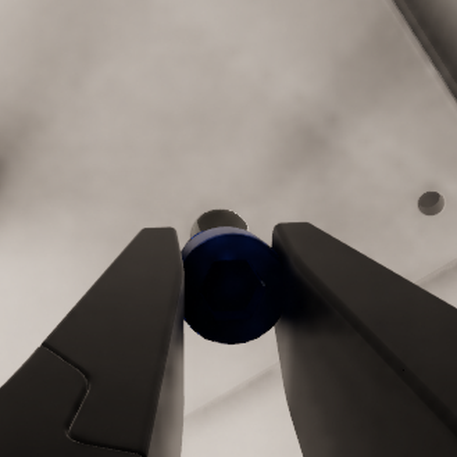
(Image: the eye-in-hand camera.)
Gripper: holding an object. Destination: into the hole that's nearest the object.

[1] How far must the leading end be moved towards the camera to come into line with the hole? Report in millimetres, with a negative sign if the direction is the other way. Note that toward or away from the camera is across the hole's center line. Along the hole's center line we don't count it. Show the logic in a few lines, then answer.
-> Leading end at (209, 258), hole at (220, 237)
Gap along the axis ≈ 14.5 mm
Pushed straight in, it lands at (216, 226)
Its miss has a component of 9.3 px closer to the camera
Scale that way ≈ 6.13 px/mm
Offset = 9.3 / 6.13 = 1.5 mm
Answer: -1.5

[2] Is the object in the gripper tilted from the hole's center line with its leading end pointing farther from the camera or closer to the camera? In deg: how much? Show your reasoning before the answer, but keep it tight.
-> Leading end at (209, 258)
20 mm back along its center line: (224, 279)
If it were straight, that would be at (196, 314)
The difference has a component of 38.0 px closer to the camera
At about 7.74 px/mm, that's 38.0 / 7.74 = 4.9 mm
Its back end leans asin(4.9 / 20) = 14° that way, so its leading end points farther from the camera
Answer: Farther, 14°

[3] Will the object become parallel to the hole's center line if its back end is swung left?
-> Yes
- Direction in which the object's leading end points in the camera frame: [-0.02, -0.14, 0.99]
